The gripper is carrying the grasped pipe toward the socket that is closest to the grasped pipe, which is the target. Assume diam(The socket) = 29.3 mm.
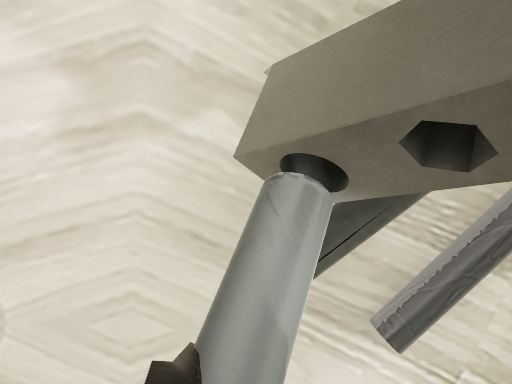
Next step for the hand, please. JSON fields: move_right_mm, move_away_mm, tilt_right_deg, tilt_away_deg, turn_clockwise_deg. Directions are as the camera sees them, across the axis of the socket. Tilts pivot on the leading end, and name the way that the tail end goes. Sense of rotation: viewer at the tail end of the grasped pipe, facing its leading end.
{"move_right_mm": 3.2, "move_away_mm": 6.1, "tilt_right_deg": 0, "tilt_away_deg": 16, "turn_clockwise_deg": 0}

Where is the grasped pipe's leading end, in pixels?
(296, 197)

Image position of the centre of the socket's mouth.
(313, 173)

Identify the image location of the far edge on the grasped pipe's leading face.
(289, 219)

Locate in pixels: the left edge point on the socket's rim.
(279, 162)

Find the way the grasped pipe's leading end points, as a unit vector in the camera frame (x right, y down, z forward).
[0.31, -0.71, 0.63]

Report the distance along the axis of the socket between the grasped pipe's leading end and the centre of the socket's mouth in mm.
15.4 mm

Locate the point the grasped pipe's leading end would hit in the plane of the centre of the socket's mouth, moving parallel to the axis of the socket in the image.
(308, 164)
